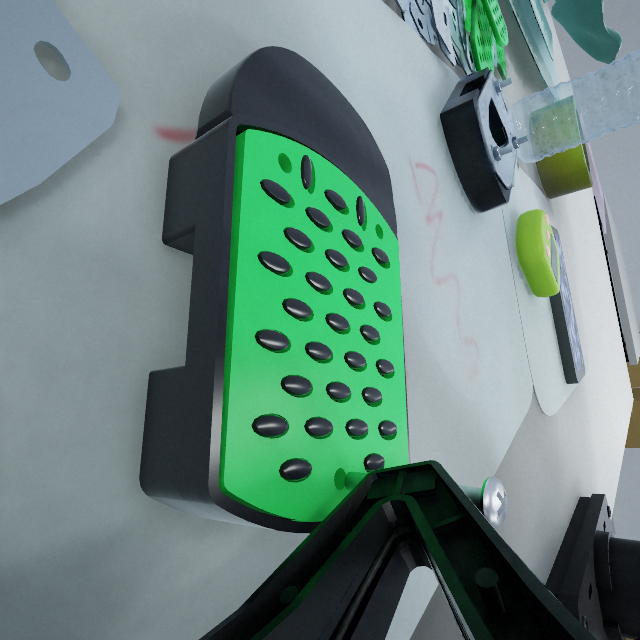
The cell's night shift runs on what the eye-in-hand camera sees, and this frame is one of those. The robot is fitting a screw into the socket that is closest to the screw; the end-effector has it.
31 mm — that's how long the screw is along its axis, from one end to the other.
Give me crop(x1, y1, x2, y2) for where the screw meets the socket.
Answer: crop(290, 420, 390, 520)
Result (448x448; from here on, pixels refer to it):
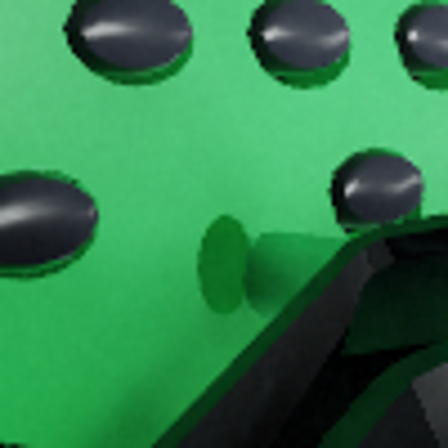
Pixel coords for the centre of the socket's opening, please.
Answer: (225, 264)
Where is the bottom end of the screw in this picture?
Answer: (270, 274)
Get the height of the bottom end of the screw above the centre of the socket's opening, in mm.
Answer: 1.0 mm
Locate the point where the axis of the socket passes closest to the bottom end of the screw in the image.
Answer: (244, 266)
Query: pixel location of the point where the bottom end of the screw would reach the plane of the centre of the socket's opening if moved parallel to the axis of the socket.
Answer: (251, 273)
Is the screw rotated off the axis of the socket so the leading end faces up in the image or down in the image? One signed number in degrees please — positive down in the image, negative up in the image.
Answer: -3
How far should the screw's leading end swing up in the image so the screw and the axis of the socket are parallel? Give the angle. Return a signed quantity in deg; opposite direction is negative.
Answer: -3
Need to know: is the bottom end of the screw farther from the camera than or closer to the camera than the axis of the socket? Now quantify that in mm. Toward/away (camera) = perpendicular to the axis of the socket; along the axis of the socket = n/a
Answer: farther, 2.1 mm
